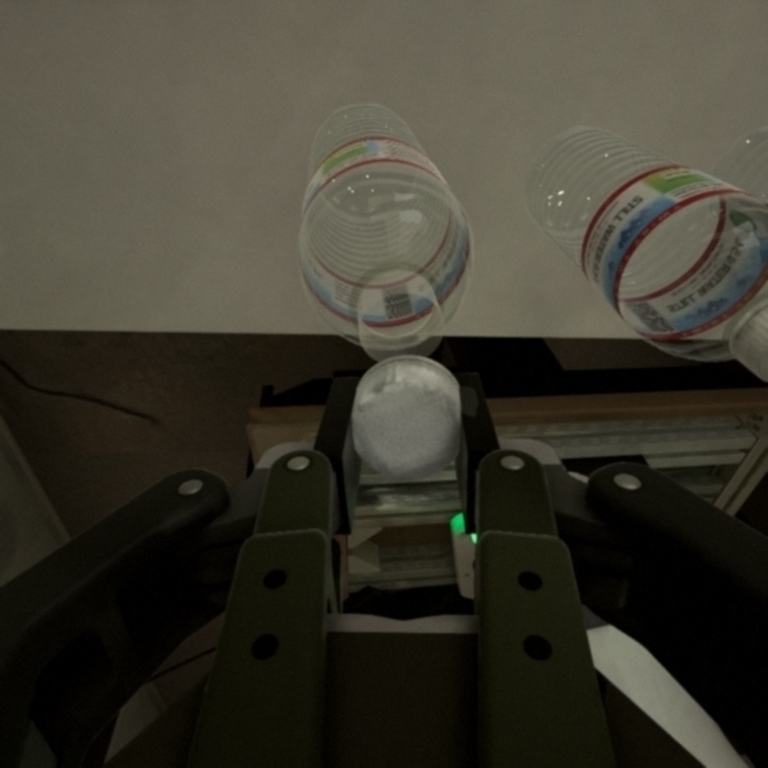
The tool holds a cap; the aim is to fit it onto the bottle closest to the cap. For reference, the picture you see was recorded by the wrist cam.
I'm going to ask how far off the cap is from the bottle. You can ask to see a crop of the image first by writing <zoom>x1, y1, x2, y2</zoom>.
<zoom>250, 200, 560, 510</zoom>
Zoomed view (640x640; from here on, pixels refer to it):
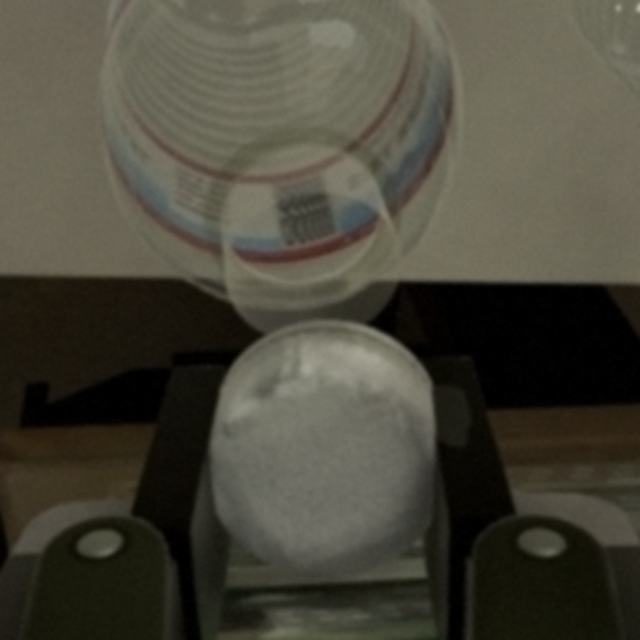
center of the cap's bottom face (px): (327, 422)
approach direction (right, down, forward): [-0.09, -0.62, 0.78]
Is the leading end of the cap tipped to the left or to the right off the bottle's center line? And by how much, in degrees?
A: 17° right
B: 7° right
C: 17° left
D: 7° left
B
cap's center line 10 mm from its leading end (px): (324, 463)
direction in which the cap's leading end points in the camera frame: [0.07, -0.44, 0.89]
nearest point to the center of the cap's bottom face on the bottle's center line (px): (333, 364)
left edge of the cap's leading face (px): (219, 438)
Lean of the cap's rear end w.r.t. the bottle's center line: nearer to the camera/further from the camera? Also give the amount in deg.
nearer, 14°
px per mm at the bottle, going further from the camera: 5.9
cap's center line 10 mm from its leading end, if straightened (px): (337, 477)
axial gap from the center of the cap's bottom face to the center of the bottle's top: 3.46 cm
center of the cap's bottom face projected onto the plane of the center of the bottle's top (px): (298, 276)
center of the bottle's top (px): (303, 223)
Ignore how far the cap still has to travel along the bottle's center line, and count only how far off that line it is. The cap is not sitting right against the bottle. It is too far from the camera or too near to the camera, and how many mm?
Too far from the camera, by 9.1 mm.
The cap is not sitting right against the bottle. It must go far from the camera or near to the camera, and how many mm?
Near to the camera, by 9.1 mm.
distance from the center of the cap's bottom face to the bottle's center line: 0.94 cm
